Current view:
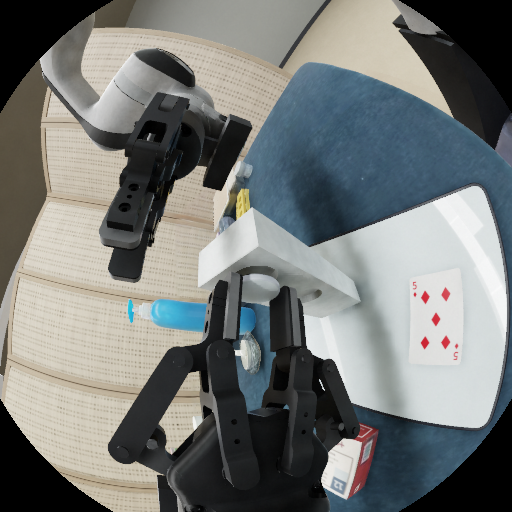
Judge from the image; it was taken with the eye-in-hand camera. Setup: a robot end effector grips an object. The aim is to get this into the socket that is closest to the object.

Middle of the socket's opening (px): (254,278)
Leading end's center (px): (255,281)
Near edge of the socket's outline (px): (252,266)
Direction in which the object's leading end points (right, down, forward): [-0.03, -0.77, 0.64]
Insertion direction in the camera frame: [-0.12, -0.82, 0.56]
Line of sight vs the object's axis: 58°
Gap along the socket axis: 3.3 mm
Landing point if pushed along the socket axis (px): (254,277)
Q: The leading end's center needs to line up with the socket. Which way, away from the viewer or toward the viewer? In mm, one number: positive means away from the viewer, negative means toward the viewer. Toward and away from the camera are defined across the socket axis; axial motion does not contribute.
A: 1.6
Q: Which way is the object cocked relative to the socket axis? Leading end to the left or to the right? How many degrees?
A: Right, 5°
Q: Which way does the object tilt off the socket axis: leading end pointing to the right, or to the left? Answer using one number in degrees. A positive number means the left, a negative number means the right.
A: -5
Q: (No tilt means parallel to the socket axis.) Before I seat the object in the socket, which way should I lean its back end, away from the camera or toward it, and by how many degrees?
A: Away from the camera, by 5 degrees.
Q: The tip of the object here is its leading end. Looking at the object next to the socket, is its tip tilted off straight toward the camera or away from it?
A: Its tip is tilted off away from the camera.
